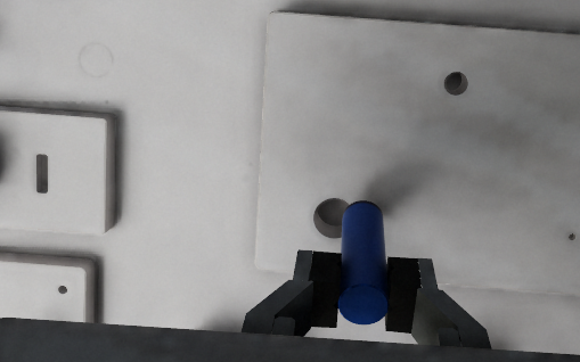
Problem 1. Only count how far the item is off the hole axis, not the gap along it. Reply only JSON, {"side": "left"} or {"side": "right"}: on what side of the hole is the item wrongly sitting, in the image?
{"side": "right"}

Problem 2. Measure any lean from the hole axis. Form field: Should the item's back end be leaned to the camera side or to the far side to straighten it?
The back end should be leaned 13° to the camera side.

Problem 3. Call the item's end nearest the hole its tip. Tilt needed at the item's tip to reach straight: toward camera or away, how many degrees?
Away, 13°

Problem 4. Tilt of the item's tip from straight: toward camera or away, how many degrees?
Toward, 13°

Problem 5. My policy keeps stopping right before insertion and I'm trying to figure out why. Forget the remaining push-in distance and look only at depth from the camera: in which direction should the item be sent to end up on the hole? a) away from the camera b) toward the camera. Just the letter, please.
a
